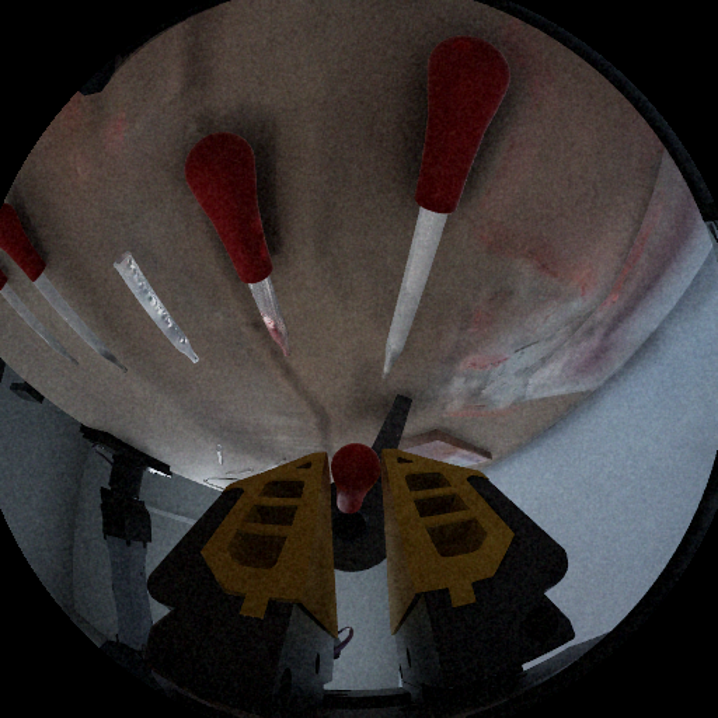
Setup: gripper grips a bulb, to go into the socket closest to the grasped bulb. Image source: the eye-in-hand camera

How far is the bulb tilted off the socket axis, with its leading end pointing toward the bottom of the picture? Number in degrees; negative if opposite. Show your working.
Leading end at [349, 502]
30 mm back along its center line: [355, 471]
If it were straight, that would be at [351, 495]
The difference has a component of 24.8 px toward the top of the picture
At about 3.03 px/mm, that's 24.8 / 3.03 = 8.2 mm
Its rear end leans asin(8.2 / 30) = 16° that way, so its leading end points toward the bottom of the picture
So: +16
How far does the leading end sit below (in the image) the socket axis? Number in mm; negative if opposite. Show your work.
Leading end at [349, 502], socket at [351, 525]
Gap along the axis ≈ 10.0 mm
Pushed straight in, it lands at [348, 504]
Its miss has a component of 21.6 px toward the top of the picture
Scale that way ≈ 2.12 px/mm
Offset = 21.6 / 2.12 = 10.2 mm
So: -10.2
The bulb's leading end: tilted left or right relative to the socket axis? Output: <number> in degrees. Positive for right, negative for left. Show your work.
Leading end at [349, 502]
30 mm back along its center line: [355, 471]
If it were straight, that would be at [351, 495]
The difference has a component of 3.3 px right
At about 3.17 px/mm, that's 3.3 / 3.17 = 1.0 mm
Its rear end leans asin(1.0 / 30) = 2° that way, so its leading end points left
So: -2
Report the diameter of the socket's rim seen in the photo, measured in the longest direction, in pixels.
40 px
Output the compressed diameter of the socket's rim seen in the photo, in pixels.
37 px
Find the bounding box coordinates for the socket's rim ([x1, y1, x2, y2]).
[331, 507, 370, 544]
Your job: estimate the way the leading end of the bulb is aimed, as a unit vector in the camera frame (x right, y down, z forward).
[-0.09, 0.77, 0.63]
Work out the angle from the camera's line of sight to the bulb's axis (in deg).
20 deg
